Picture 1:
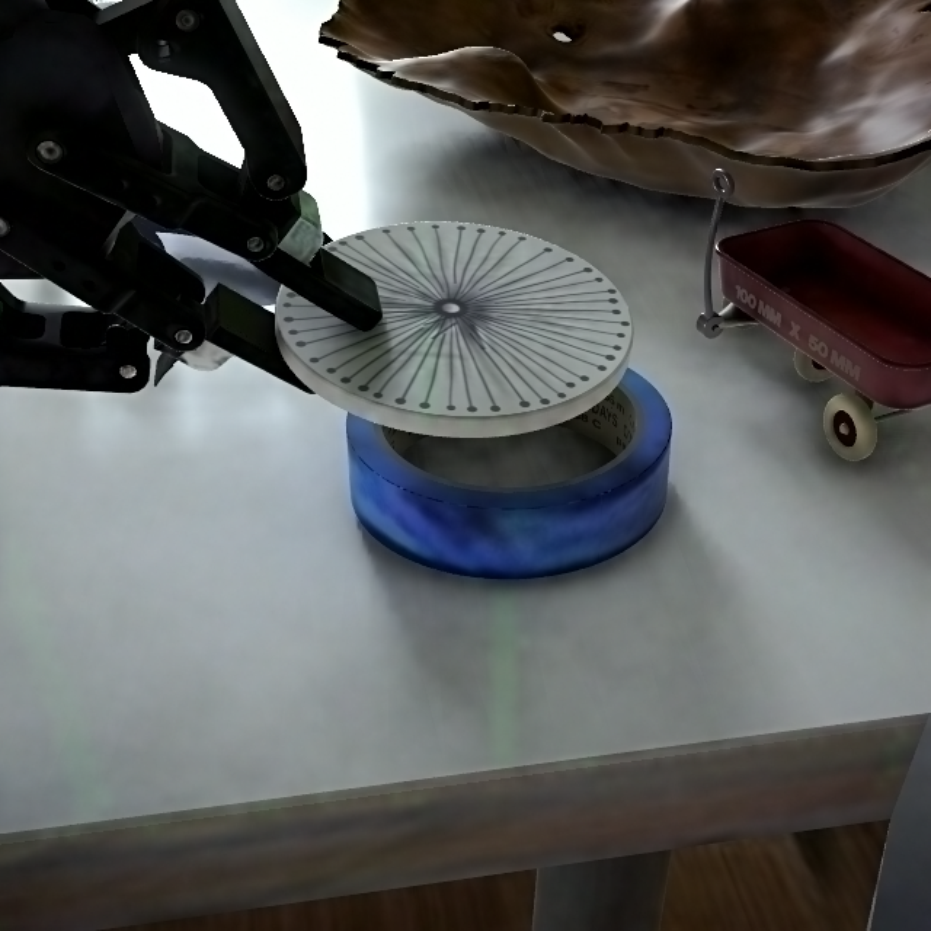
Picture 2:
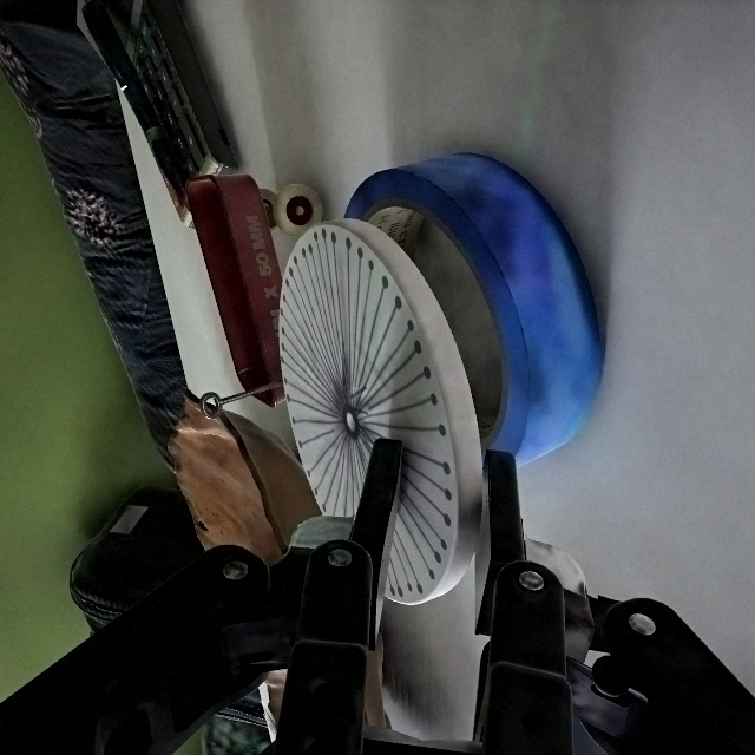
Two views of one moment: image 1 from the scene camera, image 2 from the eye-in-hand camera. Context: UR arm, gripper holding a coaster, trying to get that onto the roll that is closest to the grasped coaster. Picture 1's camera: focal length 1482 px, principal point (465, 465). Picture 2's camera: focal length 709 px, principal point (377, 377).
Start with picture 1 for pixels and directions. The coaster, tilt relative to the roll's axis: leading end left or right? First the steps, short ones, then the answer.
Leading end at (453, 332)
10 mm back along its center line: (456, 303)
If it were straight, that would be at (453, 301)
The difference has a component of 2.8 px right
At about 3.48 px/mm, that's 2.8 / 3.48 = 0.8 mm
Its tail end leans asin(0.8 / 10) = 5° that way, so its leading end points left
Answer: left
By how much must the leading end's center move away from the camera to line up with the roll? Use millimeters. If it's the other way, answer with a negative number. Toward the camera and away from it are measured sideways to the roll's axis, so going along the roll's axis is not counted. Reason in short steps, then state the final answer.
Picture 1: leading end at (453, 332), roll at (508, 416)
Picture 2: leading end at (374, 409), roll at (418, 333)
Let g be the gap along the axis, d the offset away from picture 1's camera, and s the offset to the right in picture 1
s ≈ -16.0 mm
In picture 1 it looks 24.2 mm out along the axis: 0.85 g + 0.52 d + 0.01 s = 24.2
In picture 2 it looks 15.5 mm across the axis (down is positive): 0.7 d - 0.71 s = 15.5
Solving: g = 25.0 mm, d = 5.9 mm
Answer: -5.9
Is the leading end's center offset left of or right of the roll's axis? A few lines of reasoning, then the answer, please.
Leading end at (453, 332), roll at (508, 416)
Gap along the axis ≈ 25.0 mm
Pushed straight on, it lands at (454, 406)
Its miss has a component of 53.7 px left
Scale that way ≈ 3.35 px/mm
Offset = 53.7 / 3.35 = 16.0 mm
Answer: left
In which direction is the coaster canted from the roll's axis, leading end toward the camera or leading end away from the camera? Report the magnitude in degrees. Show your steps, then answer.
Leading end at (453, 332)
10 mm back along its center line: (456, 303)
If it were straight, that would be at (453, 301)
The difference has a component of 1.5 px toward the camera
At about 1.6 px/mm, that's 1.5 / 1.6 = 0.9 mm
Its tail end leans asin(0.9 / 10) = 5° that way, so its leading end points away from the camera
Answer: away, 5°
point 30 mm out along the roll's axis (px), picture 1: (509, 326)
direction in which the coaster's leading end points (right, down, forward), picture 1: [-0.07, 0.78, 0.62]
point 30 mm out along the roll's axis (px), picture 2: (330, 365)
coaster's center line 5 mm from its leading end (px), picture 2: (358, 413)
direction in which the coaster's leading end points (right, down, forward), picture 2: [0.88, -0.21, 0.43]
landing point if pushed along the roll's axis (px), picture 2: (447, 379)
